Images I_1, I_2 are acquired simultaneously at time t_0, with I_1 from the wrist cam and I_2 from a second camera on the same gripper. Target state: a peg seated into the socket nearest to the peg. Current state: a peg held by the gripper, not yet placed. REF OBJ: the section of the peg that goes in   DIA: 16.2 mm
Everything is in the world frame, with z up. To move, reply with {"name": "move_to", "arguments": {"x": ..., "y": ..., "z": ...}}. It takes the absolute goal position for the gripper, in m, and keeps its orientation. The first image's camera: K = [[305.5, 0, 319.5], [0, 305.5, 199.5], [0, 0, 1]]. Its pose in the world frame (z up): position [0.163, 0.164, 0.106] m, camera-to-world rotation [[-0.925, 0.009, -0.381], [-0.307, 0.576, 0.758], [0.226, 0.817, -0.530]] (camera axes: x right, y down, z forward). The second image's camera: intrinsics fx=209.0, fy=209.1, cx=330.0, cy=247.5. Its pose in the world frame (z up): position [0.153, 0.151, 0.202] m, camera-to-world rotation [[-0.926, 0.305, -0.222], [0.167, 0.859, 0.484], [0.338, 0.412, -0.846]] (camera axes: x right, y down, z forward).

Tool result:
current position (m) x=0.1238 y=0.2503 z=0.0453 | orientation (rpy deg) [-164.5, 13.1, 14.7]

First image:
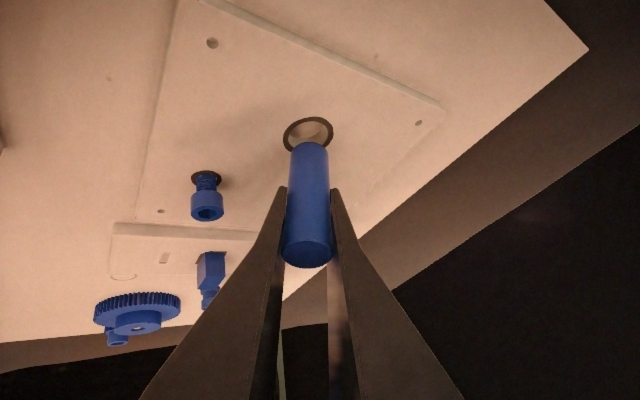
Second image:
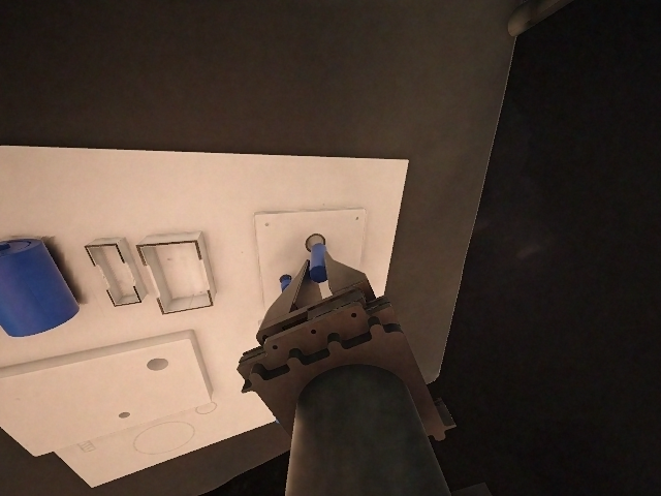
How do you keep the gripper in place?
{"name": "move_to", "arguments": {"x": 0.1238, "y": 0.2503, "z": 0.0453}}
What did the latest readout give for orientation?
[-164.5, 13.1, 14.7]
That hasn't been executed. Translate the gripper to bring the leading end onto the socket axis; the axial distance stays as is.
{"name": "move_to", "arguments": {"x": 0.1247, "y": 0.2447, "z": 0.0453}}
